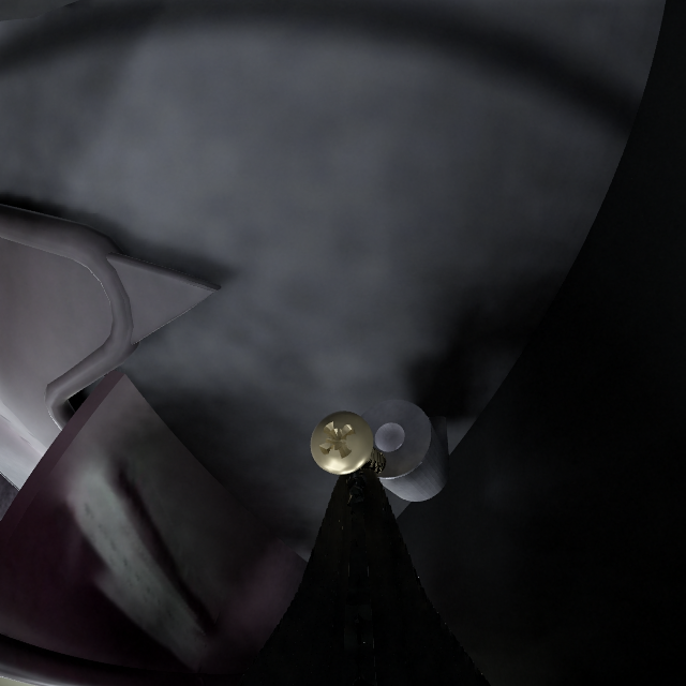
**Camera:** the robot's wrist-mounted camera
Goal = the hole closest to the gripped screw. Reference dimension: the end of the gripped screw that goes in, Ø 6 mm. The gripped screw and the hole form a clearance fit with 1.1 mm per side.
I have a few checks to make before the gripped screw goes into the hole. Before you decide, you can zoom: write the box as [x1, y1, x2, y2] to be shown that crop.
[280, 400, 440, 560]
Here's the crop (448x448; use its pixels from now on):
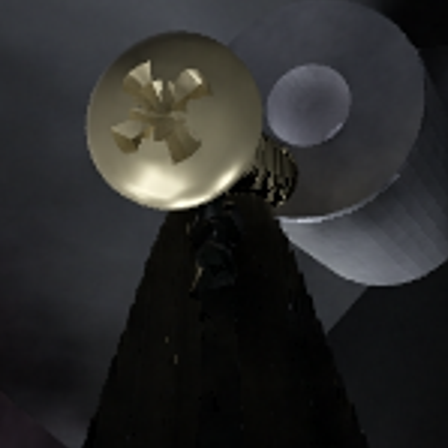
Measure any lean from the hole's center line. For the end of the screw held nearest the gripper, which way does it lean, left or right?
right
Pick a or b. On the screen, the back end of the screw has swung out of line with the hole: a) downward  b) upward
a
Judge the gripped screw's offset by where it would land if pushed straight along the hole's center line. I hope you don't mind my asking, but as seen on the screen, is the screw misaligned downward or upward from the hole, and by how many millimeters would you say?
Downward, 7.1 mm
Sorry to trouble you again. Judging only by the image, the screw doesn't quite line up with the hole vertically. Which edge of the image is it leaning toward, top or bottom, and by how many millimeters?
Bottom, 7.1 mm
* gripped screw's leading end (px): [266, 175]
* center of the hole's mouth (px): [308, 104]
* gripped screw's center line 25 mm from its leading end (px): [172, 120]
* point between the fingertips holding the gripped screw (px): [223, 215]
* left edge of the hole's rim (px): [266, 111]
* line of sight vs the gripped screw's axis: 17 degrees
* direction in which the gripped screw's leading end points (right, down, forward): [0.33, 0.45, 0.83]
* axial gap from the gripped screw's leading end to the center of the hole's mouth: 2.2 mm
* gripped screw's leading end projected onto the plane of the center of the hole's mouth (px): [273, 182]
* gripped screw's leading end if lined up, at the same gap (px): [301, 96]
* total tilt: 9 degrees
